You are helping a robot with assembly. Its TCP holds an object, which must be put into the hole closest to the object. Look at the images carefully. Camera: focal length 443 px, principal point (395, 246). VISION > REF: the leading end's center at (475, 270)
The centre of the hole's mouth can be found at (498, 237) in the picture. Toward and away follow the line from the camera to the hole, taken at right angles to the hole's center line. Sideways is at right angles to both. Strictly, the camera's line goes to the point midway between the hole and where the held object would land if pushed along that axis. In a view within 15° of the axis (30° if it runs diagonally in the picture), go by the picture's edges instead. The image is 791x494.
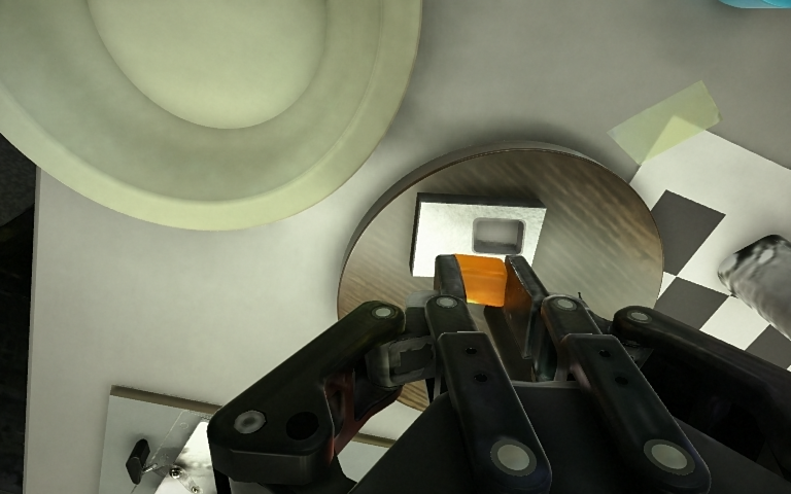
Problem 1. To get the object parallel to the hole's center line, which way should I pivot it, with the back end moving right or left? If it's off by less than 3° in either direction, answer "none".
right

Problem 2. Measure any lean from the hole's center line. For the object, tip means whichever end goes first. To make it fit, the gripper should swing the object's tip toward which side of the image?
Left

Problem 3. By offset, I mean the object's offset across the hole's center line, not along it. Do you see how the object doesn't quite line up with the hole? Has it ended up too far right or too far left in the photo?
It's ended up too far left.

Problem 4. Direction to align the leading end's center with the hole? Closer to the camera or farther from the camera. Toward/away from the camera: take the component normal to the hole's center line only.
farther

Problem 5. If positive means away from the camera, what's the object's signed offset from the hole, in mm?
-8 mm
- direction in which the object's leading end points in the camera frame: [0.09, -0.52, 0.85]
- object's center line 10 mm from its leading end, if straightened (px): (481, 285)
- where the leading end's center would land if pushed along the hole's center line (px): (461, 238)
